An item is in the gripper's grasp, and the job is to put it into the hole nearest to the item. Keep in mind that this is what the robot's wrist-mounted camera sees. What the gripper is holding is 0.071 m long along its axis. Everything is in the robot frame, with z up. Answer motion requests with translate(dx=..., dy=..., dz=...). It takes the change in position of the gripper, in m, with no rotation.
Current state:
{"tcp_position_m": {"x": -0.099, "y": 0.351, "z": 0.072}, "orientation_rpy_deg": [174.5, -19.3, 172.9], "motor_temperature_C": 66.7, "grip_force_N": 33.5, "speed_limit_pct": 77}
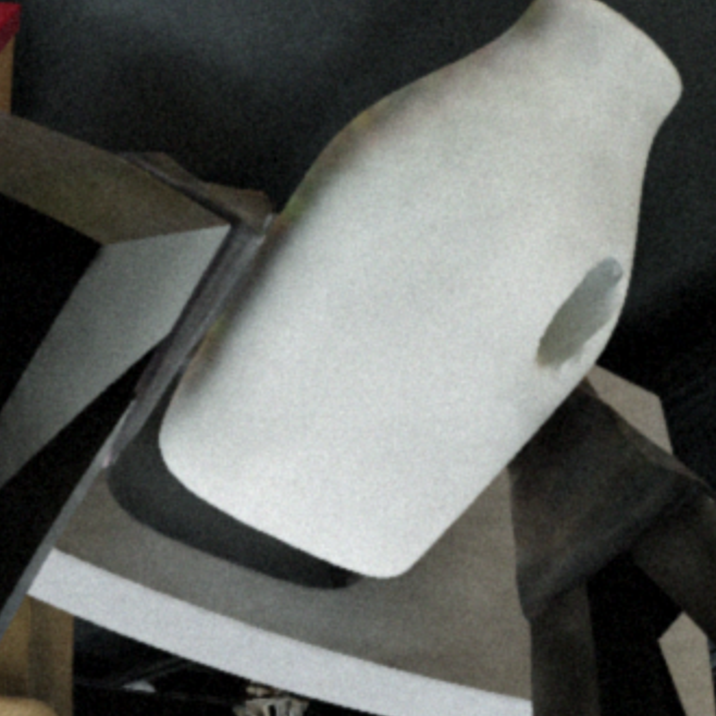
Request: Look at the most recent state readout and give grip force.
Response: 33.5 N
